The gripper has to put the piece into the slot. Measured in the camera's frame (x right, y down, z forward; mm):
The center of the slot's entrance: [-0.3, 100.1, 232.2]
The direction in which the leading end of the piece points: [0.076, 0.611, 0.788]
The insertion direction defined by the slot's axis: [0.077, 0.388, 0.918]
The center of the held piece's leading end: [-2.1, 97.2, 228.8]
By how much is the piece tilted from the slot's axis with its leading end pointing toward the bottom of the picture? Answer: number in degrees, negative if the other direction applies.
+15
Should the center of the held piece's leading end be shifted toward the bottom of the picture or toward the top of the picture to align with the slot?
Down
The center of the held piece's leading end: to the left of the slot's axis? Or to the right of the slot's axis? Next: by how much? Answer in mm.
Left, 1 mm
